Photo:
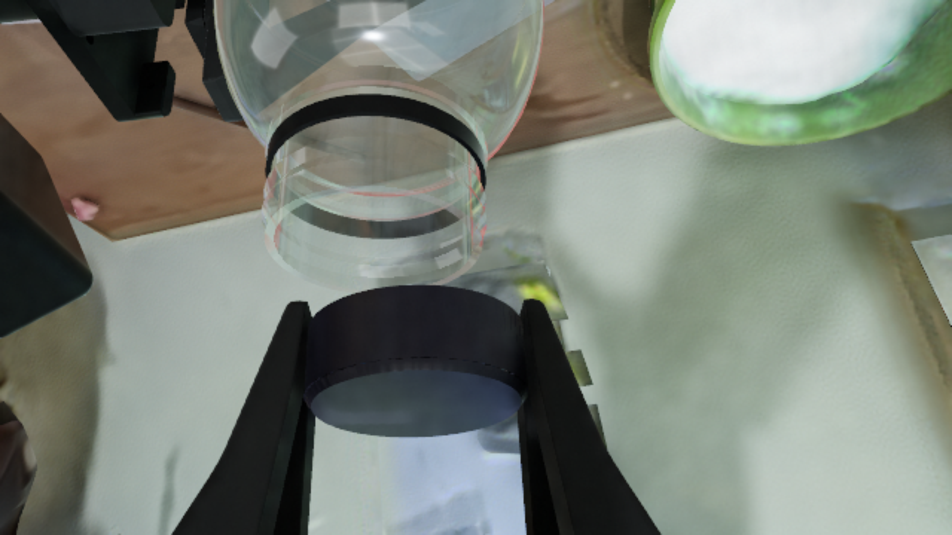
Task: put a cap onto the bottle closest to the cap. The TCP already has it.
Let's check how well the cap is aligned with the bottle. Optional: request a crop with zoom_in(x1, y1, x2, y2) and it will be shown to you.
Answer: zoom_in(110, 15, 630, 535)
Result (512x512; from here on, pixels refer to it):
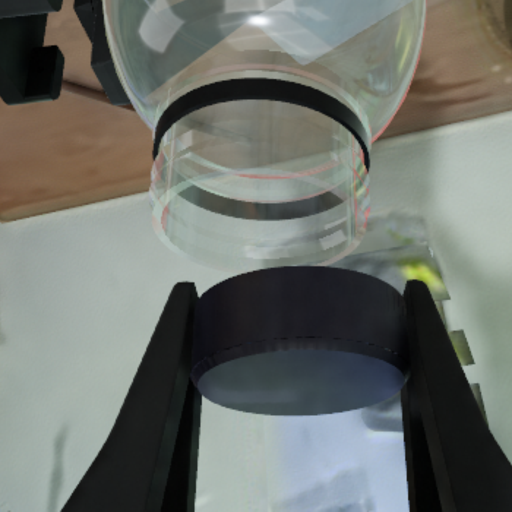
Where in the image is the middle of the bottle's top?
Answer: (260,229)
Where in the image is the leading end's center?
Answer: (301,313)
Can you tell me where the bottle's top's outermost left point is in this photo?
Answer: (151,226)
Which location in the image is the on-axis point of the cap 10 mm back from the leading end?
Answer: (302,365)
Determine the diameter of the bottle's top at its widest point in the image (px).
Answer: 216
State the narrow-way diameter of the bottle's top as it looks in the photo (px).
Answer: 107
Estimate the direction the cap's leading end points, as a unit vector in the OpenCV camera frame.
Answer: [-0.05, -0.88, 0.48]
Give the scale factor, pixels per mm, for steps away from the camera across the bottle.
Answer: 2.9
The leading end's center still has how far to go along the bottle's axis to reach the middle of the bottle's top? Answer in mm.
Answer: 10 mm
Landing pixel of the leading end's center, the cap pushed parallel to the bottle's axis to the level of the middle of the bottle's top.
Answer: (301,267)
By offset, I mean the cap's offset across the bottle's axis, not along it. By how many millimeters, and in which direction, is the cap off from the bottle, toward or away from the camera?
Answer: 14 mm away from the camera
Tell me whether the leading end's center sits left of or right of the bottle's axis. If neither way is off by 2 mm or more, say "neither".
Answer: Right
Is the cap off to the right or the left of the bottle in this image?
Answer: The right
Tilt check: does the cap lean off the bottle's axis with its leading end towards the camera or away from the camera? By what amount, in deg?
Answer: 0.5° away
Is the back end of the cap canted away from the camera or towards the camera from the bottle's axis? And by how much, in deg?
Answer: 0.5° towards
